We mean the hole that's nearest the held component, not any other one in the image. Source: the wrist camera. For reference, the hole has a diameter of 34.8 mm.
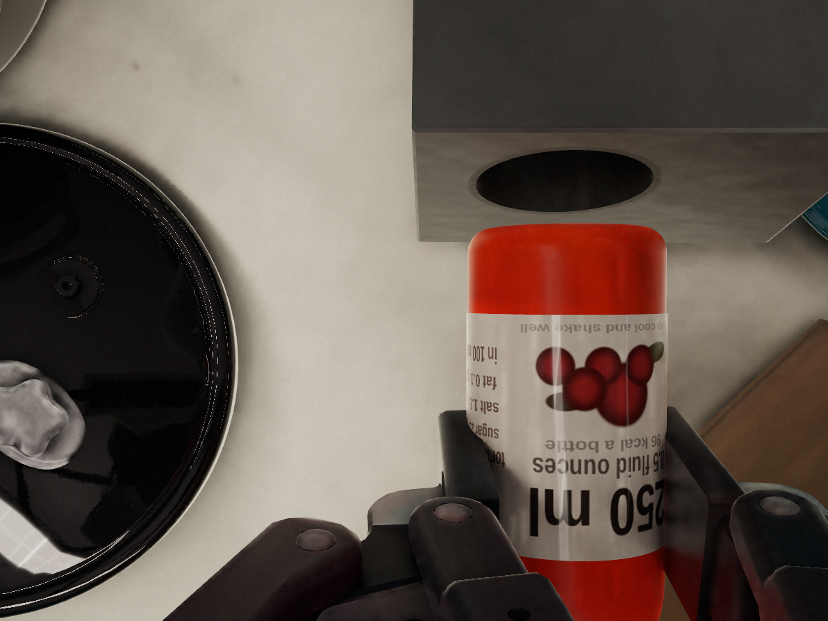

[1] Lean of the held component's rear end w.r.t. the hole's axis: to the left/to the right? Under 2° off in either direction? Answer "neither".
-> neither
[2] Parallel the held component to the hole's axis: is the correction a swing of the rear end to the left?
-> no
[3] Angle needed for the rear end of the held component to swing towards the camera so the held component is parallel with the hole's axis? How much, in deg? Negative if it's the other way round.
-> 13
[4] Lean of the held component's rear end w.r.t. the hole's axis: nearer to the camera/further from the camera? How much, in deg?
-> 13° further
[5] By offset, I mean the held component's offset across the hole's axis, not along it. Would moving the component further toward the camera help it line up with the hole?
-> No
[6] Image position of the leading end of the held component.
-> x=565, y=228
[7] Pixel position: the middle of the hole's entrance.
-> x=563, y=183
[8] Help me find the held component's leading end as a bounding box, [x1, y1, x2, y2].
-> [473, 221, 660, 234]
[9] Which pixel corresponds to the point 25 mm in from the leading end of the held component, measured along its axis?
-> x=564, y=372
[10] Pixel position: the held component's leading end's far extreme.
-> x=566, y=234
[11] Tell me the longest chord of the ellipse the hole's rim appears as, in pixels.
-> 178
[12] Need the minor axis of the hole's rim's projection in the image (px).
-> 61
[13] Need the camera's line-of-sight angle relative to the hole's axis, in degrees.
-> 70
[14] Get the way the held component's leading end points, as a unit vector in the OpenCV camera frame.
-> [0.00, -1.00, -0.03]
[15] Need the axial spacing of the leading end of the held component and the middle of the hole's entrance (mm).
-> 16
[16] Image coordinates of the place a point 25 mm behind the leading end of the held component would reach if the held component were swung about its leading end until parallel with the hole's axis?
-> x=568, y=371
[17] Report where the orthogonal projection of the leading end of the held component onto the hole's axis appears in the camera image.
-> x=565, y=262
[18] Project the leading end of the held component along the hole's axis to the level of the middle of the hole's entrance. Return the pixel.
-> x=563, y=139
